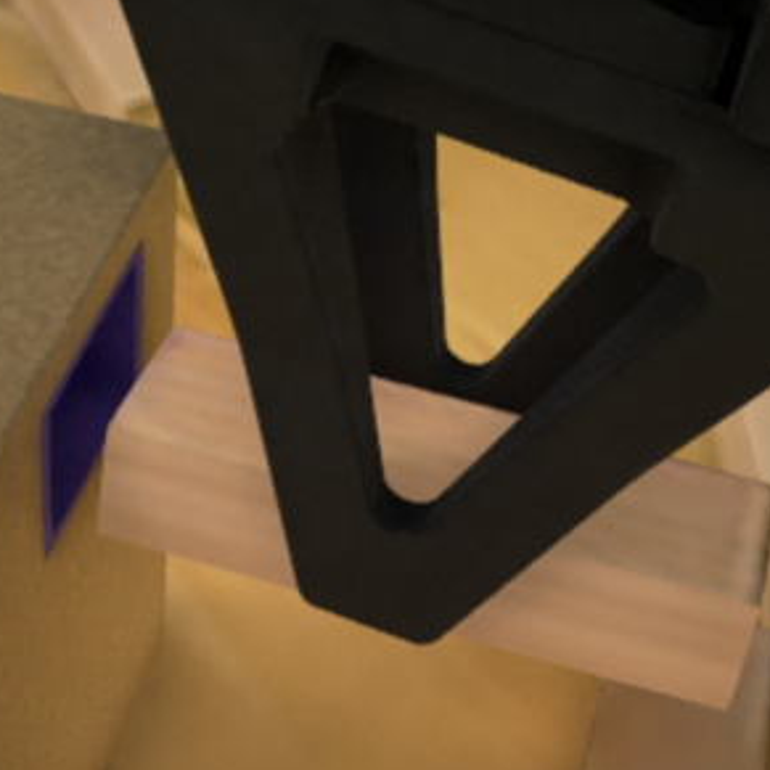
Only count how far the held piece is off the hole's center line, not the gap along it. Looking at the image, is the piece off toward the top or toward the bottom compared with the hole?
It's off toward the bottom of the image.

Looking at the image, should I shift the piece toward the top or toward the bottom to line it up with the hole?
Shift it toward the top of the image.

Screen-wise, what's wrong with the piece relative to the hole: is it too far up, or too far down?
It's too far down on the screen.

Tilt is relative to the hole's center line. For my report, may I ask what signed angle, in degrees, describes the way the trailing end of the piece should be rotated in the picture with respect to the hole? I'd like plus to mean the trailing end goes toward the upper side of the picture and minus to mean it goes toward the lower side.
+2°

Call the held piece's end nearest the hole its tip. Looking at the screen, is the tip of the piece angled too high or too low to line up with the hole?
Too high

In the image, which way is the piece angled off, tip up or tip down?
Tip up
